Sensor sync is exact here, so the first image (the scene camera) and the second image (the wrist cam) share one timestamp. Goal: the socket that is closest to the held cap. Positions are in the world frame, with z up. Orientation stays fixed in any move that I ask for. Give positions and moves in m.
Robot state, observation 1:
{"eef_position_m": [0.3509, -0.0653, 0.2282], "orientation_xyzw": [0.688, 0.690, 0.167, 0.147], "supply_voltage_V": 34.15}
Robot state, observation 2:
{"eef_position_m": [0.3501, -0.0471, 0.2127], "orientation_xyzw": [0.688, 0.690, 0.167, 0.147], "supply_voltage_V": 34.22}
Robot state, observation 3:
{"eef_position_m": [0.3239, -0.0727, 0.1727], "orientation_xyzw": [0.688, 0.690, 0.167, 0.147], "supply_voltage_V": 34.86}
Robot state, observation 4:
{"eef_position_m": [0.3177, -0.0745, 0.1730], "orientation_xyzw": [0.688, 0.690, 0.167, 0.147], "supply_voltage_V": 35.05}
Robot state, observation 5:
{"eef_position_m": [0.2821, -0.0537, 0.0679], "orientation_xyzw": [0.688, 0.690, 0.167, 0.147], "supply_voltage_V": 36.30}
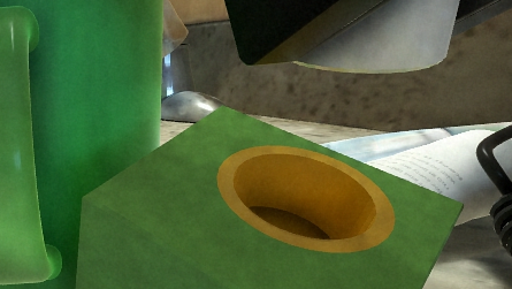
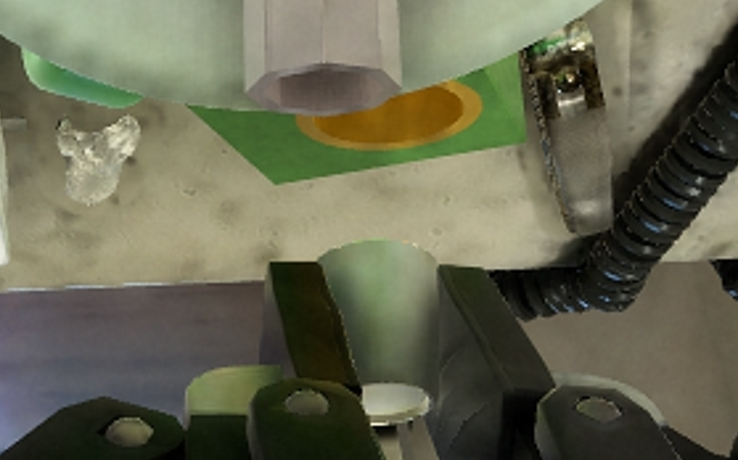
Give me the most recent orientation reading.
[0.688, 0.690, 0.167, 0.147]

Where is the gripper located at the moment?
[0.2821, -0.0537, 0.0679]

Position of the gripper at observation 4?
[0.3177, -0.0745, 0.1730]
